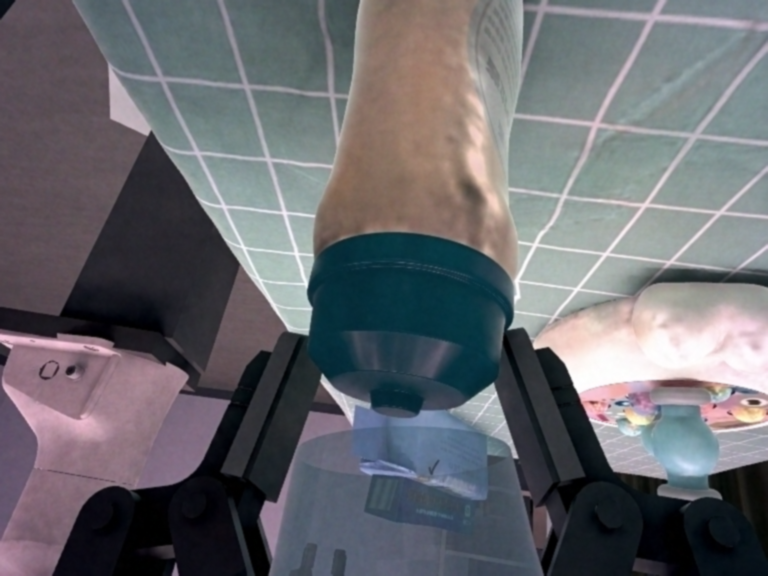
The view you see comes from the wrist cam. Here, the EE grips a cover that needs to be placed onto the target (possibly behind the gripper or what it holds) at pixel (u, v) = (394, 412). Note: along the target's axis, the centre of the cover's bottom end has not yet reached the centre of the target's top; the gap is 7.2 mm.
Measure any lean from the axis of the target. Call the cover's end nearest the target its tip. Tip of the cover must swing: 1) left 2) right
2

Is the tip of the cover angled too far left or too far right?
Too far left

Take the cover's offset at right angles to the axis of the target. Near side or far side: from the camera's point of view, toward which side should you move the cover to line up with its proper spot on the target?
Near side

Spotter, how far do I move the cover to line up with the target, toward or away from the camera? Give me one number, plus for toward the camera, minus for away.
+9.4 mm

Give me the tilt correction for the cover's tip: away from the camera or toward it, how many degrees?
Toward the camera, 4.8°

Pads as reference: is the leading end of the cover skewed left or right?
Left

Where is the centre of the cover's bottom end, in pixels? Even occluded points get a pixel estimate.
[402, 455]

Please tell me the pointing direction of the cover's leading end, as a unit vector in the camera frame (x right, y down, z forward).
[0.00, -0.85, 0.52]

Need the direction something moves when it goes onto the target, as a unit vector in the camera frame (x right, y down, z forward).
[0.15, -0.88, 0.45]

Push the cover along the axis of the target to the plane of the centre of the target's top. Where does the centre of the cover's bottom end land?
[406, 423]
